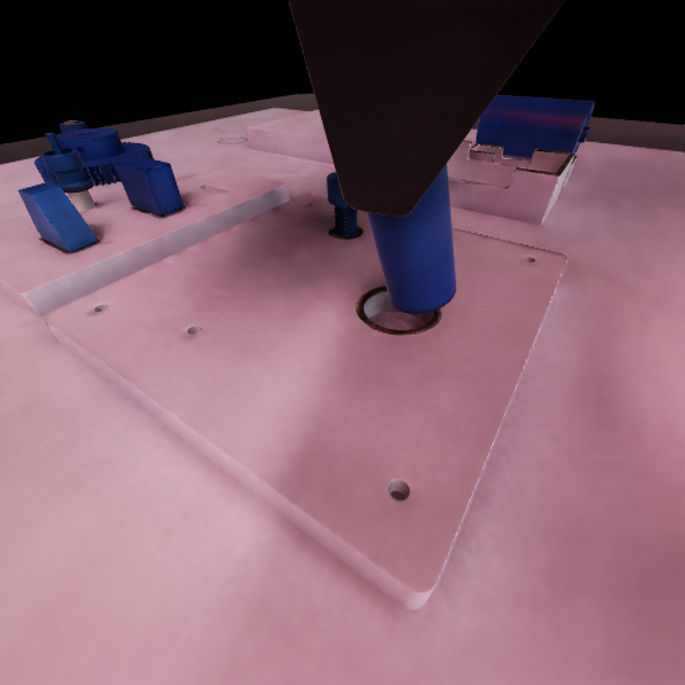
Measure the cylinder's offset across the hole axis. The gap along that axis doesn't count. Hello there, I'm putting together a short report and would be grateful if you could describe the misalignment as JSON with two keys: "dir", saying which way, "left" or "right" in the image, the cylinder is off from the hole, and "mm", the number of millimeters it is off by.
{"dir": "right", "mm": 5}
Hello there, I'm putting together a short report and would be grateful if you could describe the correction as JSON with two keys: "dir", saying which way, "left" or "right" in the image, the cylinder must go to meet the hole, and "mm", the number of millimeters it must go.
{"dir": "left", "mm": 5}
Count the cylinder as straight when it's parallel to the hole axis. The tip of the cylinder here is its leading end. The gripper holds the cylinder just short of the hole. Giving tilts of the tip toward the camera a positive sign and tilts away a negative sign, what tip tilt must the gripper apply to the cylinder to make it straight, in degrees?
+9°
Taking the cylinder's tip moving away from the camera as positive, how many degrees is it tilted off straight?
9°
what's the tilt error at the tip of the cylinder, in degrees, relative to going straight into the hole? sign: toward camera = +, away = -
-9°
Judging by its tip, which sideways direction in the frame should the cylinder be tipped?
Left
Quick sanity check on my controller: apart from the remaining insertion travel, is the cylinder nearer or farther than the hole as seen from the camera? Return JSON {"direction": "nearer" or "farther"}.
{"direction": "nearer"}
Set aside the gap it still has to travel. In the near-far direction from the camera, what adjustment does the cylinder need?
Move it farther from the camera.
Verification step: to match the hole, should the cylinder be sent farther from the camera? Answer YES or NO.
YES
